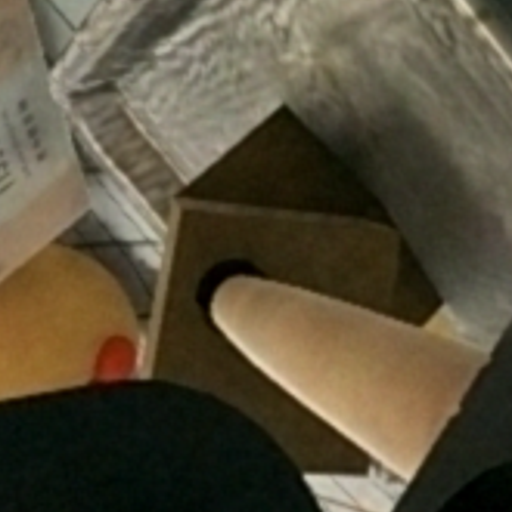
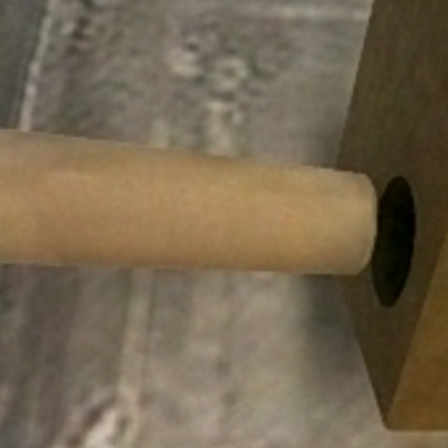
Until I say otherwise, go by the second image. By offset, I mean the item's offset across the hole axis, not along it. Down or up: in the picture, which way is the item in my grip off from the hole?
up

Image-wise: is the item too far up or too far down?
Too far up

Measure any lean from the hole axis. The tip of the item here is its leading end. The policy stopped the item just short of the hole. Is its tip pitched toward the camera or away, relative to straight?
Its tip is pitched toward the camera.

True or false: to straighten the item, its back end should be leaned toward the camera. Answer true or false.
true

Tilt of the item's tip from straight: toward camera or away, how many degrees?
Toward, 4.3°
